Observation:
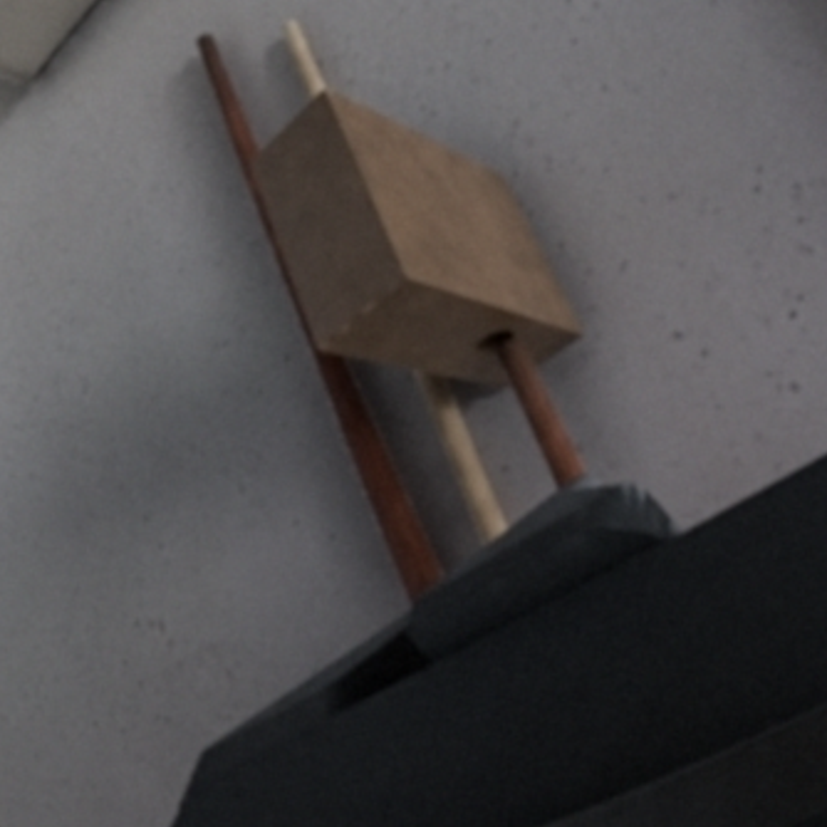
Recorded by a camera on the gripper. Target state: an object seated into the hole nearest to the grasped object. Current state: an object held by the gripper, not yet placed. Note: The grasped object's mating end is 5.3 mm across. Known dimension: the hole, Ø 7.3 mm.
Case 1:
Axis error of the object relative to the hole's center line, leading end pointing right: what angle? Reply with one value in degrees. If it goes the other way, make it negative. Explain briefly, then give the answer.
Leading end at (508, 345)
20 mm back along its center line: (558, 451)
If it were straight, that would be at (557, 451)
The difference has a component of 0.7 px right
At about 6.38 px/mm, that's 0.7 / 6.38 = 0.1 mm
Its back end leans asin(0.1 / 20) = 0° that way
=> 0
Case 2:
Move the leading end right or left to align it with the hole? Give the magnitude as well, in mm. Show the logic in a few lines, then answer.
Leading end at (508, 345), hole at (494, 342)
Gap along the axis ≈ 0.8 mm
Pushed straight in, it lands at (506, 341)
Its miss has a component of 11.5 px right
Scale that way ≈ 6.15 px/mm
Offset = 11.5 / 6.15 = 1.9 mm
=> 1.9 mm left
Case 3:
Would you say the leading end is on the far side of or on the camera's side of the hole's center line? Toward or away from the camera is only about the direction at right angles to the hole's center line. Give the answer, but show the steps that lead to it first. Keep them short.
Leading end at (508, 345), hole at (494, 342)
Gap along the axis ≈ 0.8 mm
Pushed straight in, it lands at (506, 341)
Its miss has a component of 4.1 px away from the camera
Scale that way ≈ 2.56 px/mm
Offset = 4.1 / 2.56 = 1.6 mm
=> far side
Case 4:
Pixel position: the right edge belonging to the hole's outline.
(514, 333)
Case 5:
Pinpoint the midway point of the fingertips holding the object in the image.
(590, 528)
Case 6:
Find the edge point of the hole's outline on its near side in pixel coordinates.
(489, 334)
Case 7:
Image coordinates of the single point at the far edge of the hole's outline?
(498, 351)
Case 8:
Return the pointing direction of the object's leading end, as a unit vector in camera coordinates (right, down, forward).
[-0.40, -0.89, 0.24]
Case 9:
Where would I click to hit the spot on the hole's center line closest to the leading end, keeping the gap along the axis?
(495, 346)
